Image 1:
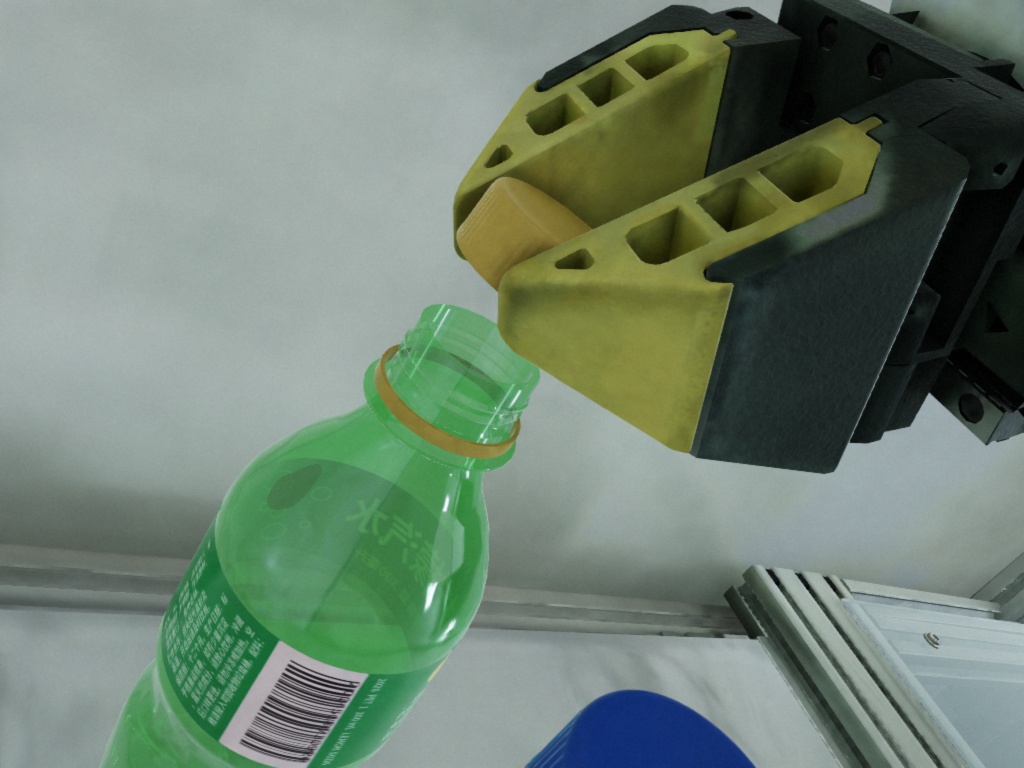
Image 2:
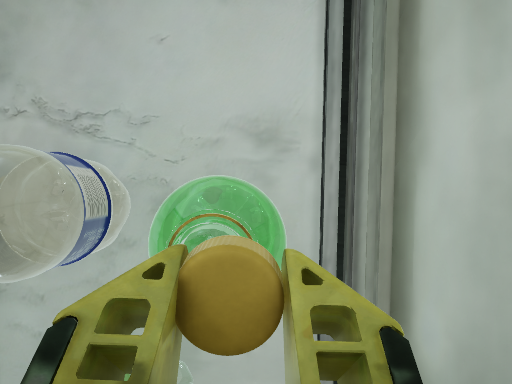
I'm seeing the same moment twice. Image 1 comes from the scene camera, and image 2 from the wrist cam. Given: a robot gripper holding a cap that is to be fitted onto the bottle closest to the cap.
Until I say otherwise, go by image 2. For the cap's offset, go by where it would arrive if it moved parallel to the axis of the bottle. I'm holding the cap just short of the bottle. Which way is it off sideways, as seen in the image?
Right.

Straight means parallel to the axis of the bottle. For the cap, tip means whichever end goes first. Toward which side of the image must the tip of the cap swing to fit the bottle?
Left

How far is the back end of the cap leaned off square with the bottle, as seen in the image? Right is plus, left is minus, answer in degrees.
-2°

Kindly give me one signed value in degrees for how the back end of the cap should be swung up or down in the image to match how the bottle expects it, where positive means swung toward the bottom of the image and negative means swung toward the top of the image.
-5°

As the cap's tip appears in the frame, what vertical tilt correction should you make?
Tip tilted down

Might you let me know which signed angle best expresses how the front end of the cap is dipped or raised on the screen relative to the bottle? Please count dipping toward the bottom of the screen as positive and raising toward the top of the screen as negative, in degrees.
-5°

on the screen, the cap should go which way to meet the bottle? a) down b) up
b

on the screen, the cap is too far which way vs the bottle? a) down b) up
a

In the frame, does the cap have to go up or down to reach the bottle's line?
It has to go up in the frame.
